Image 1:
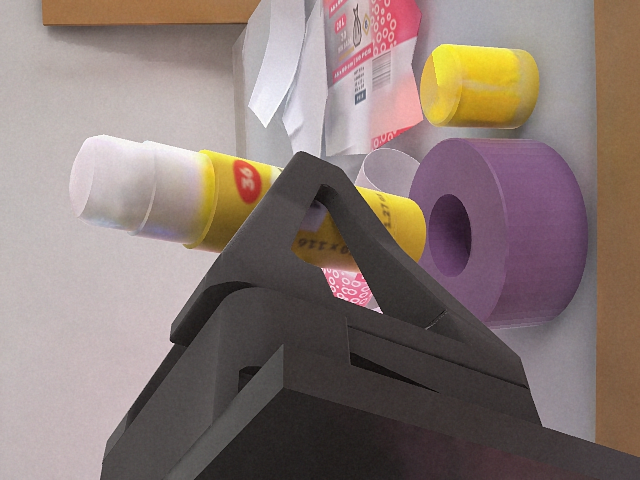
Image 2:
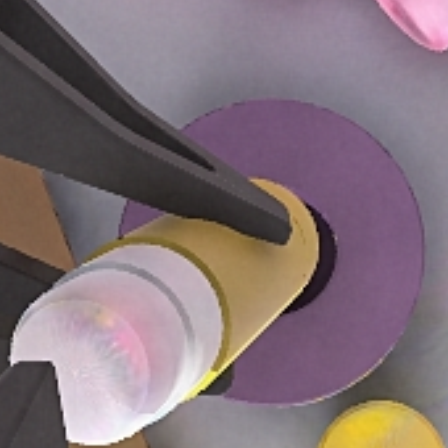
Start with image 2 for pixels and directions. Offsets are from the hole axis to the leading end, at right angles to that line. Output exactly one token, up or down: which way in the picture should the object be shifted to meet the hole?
up
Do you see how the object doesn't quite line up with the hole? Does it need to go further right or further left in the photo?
It needs to go further right.
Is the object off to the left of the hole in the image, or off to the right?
It's off to the left.
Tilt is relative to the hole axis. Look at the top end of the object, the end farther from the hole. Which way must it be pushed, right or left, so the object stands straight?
Right
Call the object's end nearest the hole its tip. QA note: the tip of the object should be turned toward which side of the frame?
Left
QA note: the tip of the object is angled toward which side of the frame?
Right
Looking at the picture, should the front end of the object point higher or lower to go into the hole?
lower
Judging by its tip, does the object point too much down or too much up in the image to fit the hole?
up
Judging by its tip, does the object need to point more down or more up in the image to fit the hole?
down
